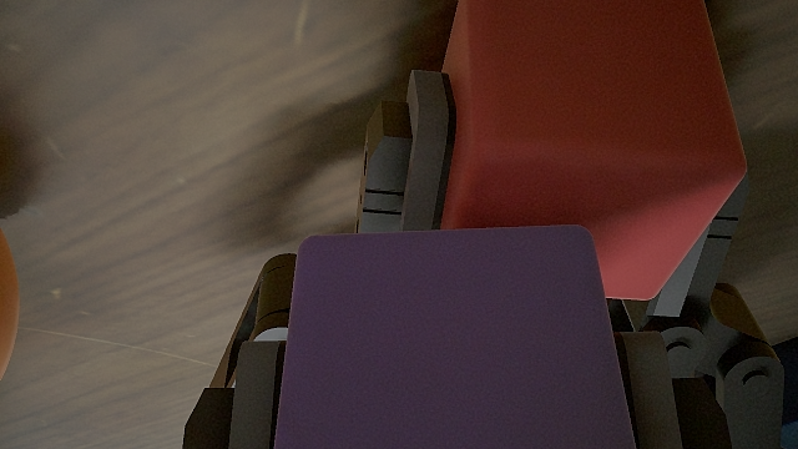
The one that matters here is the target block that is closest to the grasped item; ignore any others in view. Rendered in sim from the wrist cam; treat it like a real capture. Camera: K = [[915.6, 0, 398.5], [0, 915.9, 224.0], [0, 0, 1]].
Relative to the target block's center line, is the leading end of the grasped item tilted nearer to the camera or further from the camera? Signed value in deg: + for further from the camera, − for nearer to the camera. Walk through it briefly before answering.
If it were straight, the grasped item would be seen about 62° from end-on
It's seen about 51° from end-on
Its tail end leans 62 - 51 = 11° nearer to the camera, so its leading end points further from the camera
So: 11

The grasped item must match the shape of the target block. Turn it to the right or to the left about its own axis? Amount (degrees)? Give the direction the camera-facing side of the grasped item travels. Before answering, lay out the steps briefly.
Across its leading end, its midline runs from (316, 320) to (579, 311)
Matched to the target block, that would run from (315, 305) to (575, 326)
So it's rolled about 10° to the left
So: Right, 10 degrees

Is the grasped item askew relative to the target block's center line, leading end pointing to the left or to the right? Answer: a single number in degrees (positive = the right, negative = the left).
-1

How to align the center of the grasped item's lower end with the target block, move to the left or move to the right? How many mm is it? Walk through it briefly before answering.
Leading end at (447, 316), target block at (579, 238)
Gap along the axis ≈ 13.6 mm
Pushed straight on, it lands at (445, 242)
Its miss has a component of 134.2 px to the left
Scale that way ≈ 6.19 px/mm
Offset = 134.2 / 6.19 = 21.7 mm
So: Right, 21.7 mm

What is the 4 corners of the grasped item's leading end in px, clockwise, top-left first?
(298, 228), (590, 217), (570, 388), (331, 396)

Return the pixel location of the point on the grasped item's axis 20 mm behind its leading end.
(451, 427)

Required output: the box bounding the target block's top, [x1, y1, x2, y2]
[438, 151, 751, 305]

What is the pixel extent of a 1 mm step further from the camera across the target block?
3.4

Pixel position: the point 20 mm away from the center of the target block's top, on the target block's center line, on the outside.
(593, 350)

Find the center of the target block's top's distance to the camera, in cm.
15.1 cm

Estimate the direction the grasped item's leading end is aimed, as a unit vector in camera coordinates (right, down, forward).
[0.01, -0.70, 0.71]

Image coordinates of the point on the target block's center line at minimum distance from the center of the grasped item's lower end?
(588, 312)

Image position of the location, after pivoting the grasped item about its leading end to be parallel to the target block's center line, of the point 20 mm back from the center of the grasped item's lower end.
(450, 440)

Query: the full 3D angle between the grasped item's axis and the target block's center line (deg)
11 degrees
